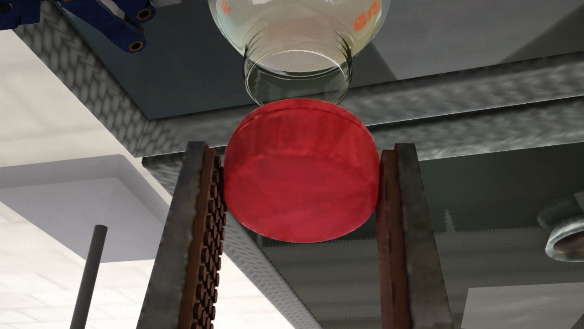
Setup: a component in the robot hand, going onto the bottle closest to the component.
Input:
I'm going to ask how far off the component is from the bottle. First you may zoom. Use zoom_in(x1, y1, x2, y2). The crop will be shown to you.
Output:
zoom_in(180, 0, 440, 260)
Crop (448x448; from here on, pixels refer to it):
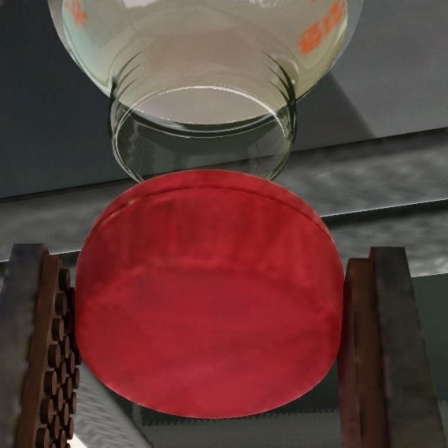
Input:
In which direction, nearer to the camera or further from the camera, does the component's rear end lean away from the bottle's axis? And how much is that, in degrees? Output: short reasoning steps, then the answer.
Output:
If it were straight, the component would be seen about 56° from end-on
It's seen about 47° from end-on
Its rear end leans 56 - 47 = 9° nearer to the camera, so its leading end points further from the camera
Answer: 9° nearer
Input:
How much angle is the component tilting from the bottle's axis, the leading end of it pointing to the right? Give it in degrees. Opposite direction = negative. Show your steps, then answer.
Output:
Leading end at (210,256)
10 mm back along its center line: (208,306)
If it were straight, that would be at (209,313)
The difference has a component of 1.6 px to the left
At about 6.87 px/mm, that's 1.6 / 6.87 = 0.2 mm
Its rear end leans asin(0.2 / 10) = 1° that way, so its leading end points to the right
Answer: 1
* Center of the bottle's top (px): (201,147)
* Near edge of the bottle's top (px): (202,81)
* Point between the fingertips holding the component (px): (208,291)
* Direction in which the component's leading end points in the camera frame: [0.04, -0.75, 0.66]
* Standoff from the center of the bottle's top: 21.5 mm
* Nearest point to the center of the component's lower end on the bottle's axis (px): (199,255)
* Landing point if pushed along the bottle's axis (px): (211,148)
